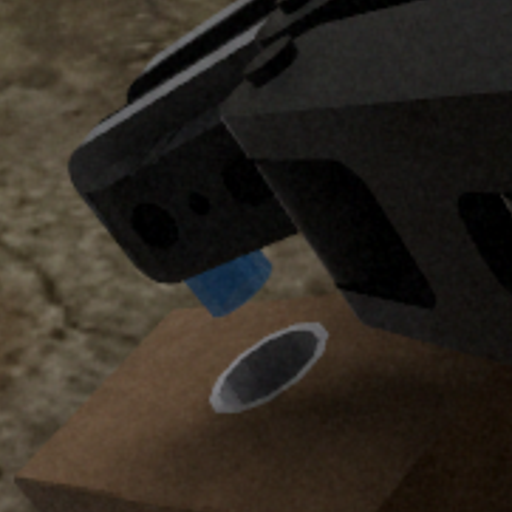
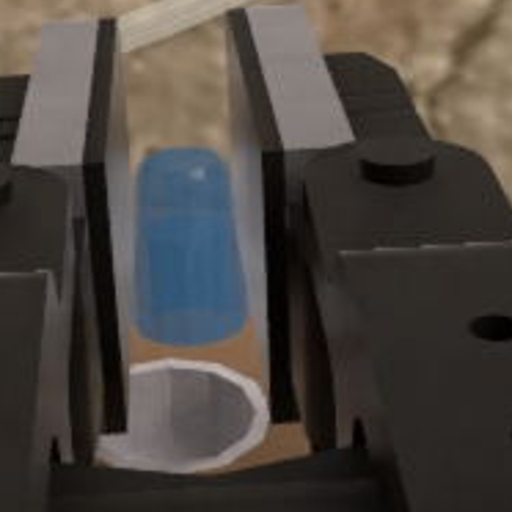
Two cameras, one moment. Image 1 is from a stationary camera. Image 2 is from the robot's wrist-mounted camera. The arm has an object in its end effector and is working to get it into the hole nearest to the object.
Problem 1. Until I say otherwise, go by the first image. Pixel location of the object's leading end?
(243, 291)

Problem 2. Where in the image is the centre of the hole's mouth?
(267, 367)

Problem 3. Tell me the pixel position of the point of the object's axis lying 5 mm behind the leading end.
(221, 265)

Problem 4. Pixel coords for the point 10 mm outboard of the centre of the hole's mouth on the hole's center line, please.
(233, 315)

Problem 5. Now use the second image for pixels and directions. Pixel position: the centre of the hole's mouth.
(170, 413)

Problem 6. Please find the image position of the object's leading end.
(190, 323)

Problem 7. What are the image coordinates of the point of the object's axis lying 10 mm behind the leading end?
(184, 228)

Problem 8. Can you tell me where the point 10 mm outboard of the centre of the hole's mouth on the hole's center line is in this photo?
(166, 331)

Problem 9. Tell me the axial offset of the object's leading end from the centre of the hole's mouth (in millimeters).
12.0

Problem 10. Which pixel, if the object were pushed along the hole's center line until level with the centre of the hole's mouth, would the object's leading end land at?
(194, 423)

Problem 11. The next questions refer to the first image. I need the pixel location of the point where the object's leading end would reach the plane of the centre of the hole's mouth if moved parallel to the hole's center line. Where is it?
(283, 355)

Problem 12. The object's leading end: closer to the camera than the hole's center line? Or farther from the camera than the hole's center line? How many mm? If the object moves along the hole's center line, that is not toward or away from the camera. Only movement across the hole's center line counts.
0.4 mm farther

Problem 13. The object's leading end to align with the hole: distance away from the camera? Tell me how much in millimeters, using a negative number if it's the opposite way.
-0.4

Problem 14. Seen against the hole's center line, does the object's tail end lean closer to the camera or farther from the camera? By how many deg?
5 degrees farther

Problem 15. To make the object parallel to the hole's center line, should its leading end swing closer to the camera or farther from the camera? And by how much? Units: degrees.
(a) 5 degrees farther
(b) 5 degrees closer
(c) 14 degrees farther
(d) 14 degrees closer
a

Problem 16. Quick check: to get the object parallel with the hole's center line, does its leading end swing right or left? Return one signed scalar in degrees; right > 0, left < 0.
-6

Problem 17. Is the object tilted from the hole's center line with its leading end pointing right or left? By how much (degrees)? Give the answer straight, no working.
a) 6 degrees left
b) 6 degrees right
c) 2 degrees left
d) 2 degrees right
b
